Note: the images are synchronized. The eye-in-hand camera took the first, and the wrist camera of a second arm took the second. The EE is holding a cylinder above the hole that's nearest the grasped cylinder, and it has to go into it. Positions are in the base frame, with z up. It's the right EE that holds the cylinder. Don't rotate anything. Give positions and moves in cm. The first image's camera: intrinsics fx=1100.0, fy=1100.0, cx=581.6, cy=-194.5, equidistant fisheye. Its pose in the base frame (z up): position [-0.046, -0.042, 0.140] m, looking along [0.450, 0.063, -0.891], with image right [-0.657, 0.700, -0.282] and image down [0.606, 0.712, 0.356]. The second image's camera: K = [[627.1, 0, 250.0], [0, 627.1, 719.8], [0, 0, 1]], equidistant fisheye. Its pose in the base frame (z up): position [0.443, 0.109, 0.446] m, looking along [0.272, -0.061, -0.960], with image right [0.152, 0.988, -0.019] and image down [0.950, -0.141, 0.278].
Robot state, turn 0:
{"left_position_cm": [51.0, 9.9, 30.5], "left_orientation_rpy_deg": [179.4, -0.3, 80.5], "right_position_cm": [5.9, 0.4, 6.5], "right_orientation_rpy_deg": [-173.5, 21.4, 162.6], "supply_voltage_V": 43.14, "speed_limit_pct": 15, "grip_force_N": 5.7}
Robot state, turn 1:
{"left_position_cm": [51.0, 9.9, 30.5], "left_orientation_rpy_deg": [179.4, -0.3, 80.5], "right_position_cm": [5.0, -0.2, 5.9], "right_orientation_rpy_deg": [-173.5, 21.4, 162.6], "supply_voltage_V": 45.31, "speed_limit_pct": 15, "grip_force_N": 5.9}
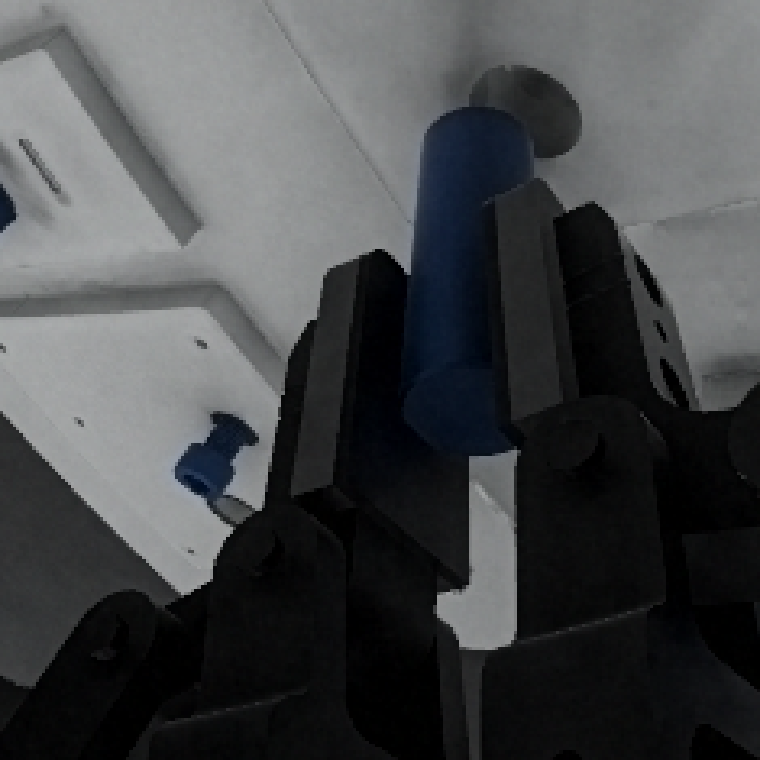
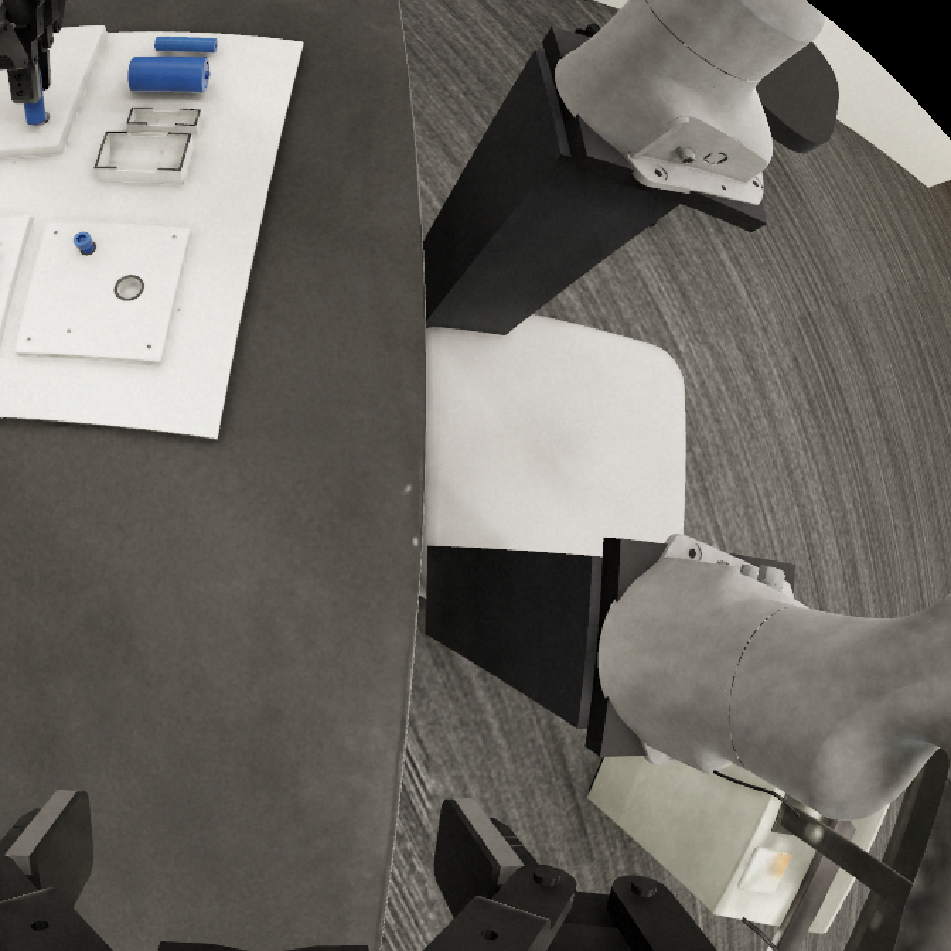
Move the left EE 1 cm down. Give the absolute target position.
[51.0, 9.9, 29.5]
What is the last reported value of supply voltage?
45.31 V
